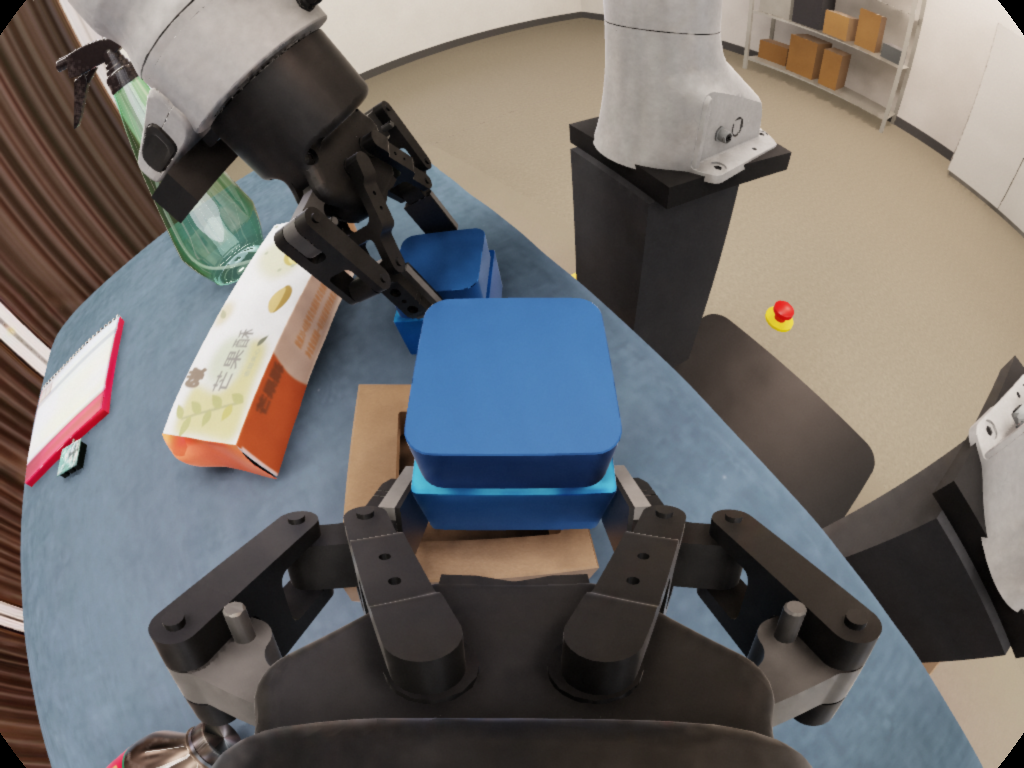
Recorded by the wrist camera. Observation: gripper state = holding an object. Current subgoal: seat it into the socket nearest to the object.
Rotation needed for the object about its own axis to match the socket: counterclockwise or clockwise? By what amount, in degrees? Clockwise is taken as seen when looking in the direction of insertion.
counterclockwise, 7.6°
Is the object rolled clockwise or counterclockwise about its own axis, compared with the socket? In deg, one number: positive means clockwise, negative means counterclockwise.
+7.6
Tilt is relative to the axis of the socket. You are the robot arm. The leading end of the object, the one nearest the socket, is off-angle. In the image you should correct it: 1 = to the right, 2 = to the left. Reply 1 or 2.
2
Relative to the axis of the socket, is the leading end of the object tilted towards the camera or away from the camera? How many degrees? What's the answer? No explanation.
away, 10.4°
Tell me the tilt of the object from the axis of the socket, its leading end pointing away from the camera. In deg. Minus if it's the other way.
+10.4
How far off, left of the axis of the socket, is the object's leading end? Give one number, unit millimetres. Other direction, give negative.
-15.8
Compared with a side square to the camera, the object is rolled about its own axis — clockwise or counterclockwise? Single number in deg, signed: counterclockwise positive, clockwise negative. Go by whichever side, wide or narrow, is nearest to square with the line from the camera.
-0.9
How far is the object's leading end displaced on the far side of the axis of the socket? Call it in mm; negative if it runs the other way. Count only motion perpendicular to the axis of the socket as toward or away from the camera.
+2.3
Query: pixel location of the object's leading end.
[514, 456]
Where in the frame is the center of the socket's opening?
[473, 469]
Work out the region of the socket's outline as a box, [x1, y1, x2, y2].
[395, 410, 562, 541]
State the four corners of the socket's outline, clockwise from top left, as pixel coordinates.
[398, 411], [534, 410], [562, 533], [395, 541]
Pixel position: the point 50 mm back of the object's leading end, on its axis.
[512, 383]
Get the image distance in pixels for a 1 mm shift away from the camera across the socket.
1.9
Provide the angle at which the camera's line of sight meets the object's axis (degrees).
26.6°
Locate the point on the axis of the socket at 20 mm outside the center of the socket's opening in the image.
[477, 441]
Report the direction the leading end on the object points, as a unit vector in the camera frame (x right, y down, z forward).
[0.01, 0.59, 0.81]
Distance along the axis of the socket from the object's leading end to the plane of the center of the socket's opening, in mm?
12.1 mm
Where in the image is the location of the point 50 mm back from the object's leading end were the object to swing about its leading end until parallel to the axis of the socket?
[537, 366]
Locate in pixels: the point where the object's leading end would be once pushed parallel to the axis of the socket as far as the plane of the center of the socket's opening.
[509, 472]
